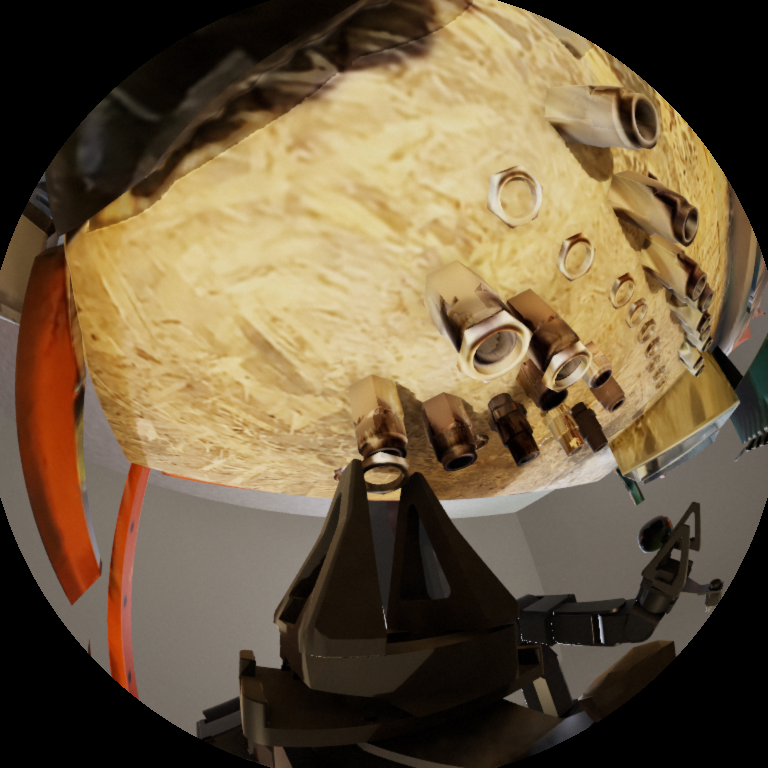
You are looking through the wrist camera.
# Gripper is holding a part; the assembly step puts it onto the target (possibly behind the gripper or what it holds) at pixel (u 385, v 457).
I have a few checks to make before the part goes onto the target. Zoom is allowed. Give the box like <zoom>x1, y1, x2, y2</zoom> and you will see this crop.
<zoom>330, 420, 430, 520</zoom>
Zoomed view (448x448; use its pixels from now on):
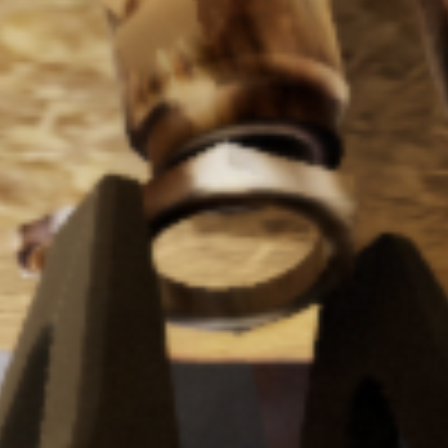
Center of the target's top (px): (248, 168)
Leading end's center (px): (231, 234)
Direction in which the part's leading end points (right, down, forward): [-0.12, -0.55, 0.83]
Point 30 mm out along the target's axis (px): (304, 429)
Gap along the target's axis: 8 mm
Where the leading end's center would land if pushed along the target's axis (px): (218, 172)
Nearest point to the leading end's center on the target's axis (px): (261, 230)

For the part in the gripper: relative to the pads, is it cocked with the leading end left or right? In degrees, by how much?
Hard to tell from this view: probably between 17.0° left and 14.0° right. I'd look again from closer, or from another side.

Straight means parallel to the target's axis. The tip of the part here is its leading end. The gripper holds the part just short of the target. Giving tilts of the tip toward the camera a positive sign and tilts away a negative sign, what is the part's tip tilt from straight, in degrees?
-13.0°

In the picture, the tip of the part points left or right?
right

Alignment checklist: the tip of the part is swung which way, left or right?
right

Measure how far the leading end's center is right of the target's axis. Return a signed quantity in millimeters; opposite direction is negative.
-3

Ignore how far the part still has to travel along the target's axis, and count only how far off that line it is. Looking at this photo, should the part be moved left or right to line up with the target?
It should be moved right.
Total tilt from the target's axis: 13.2°
